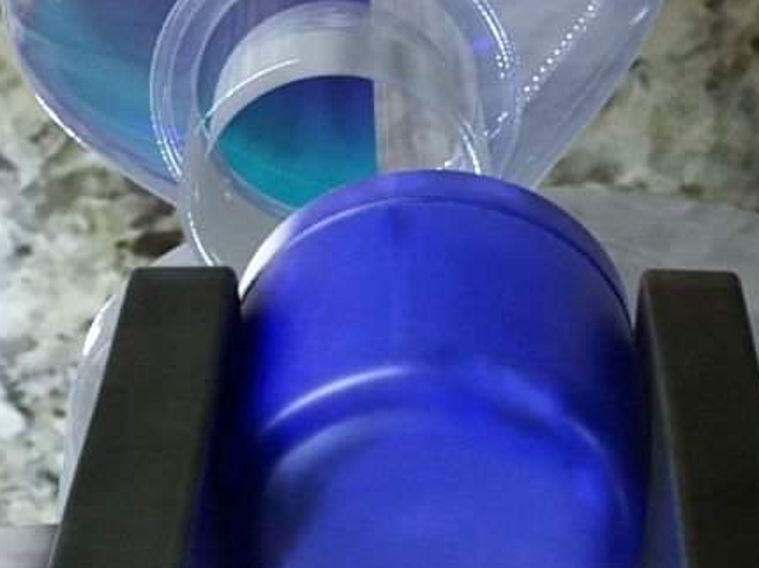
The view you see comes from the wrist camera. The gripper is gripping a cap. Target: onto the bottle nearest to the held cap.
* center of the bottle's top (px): (337, 200)
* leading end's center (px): (432, 337)
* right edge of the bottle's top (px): (496, 194)
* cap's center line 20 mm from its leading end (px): (429, 512)
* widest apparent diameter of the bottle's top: 319 px
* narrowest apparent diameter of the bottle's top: 281 px
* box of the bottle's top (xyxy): [177, 53, 495, 335]
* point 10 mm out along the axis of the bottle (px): (336, 261)
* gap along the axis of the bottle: 9.5 mm
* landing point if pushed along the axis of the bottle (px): (427, 276)
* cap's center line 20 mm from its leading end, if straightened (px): (445, 492)
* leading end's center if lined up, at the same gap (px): (336, 258)
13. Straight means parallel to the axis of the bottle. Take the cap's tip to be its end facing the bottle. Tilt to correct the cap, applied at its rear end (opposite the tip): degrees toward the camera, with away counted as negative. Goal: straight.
5°
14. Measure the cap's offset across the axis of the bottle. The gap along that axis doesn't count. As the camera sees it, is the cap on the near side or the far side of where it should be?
the far side
